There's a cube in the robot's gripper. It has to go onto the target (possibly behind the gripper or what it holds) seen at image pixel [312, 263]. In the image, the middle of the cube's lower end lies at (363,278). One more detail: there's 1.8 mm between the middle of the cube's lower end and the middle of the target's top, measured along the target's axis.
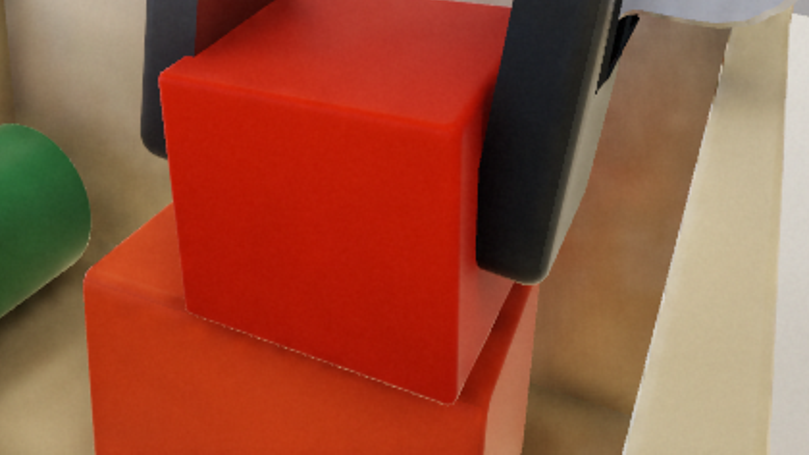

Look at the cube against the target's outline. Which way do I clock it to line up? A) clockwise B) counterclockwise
B
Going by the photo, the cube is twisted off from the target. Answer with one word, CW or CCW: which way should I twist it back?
CCW
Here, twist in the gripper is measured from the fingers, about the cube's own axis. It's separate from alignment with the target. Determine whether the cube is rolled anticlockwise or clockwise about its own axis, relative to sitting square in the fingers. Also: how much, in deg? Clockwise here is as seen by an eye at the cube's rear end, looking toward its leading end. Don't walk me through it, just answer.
clockwise, 1°
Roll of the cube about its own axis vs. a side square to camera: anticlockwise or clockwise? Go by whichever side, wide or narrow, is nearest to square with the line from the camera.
clockwise
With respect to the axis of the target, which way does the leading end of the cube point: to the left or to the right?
right
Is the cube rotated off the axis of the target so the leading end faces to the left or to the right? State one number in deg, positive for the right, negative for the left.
3
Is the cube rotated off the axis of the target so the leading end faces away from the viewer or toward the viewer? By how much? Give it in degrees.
away, 5°
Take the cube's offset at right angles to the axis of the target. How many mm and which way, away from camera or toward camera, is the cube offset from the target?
5 mm toward the camera.
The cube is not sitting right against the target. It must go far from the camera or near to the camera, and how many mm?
Far from the camera, by 5 mm.
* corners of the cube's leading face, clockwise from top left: (302,186), (535,243), (453,412), (182,315)
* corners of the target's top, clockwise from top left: (79,271), (200,174), (544,254), (489,401)
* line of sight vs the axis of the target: 59°
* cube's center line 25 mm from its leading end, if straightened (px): (371,67)
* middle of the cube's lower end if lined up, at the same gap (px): (312,250)
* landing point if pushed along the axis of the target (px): (363,291)
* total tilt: 6°
